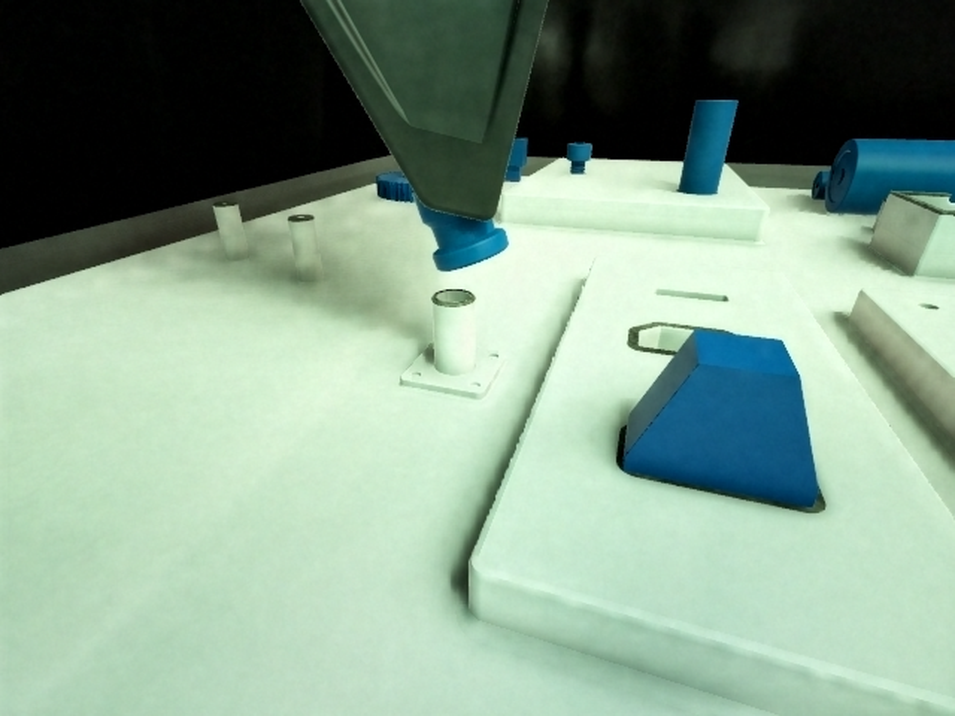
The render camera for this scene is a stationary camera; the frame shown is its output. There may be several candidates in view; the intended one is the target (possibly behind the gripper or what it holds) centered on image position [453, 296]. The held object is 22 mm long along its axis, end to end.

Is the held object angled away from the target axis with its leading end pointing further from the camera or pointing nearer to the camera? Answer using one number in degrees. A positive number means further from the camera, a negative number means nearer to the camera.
-7
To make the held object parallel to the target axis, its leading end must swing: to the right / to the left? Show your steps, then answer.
Leading end at (473, 258)
10 mm back along its center line: (455, 205)
If it were straight, that would be at (473, 203)
The difference has a component of 17.8 px to the left
At about 5.58 px/mm, that's 17.8 / 5.58 = 3.2 mm
Its rear end leans asin(3.2 / 10) = 19° that way, so its leading end points to the right
Answer: left
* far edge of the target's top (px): (453, 288)
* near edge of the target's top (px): (453, 304)
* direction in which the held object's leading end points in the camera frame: [0.32, 0.88, 0.36]
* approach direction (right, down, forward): [0.00, 0.88, 0.47]
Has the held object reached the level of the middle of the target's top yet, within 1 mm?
no
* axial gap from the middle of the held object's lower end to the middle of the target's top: 6.6 mm
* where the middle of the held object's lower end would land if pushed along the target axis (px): (473, 291)
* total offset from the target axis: 4.5 mm
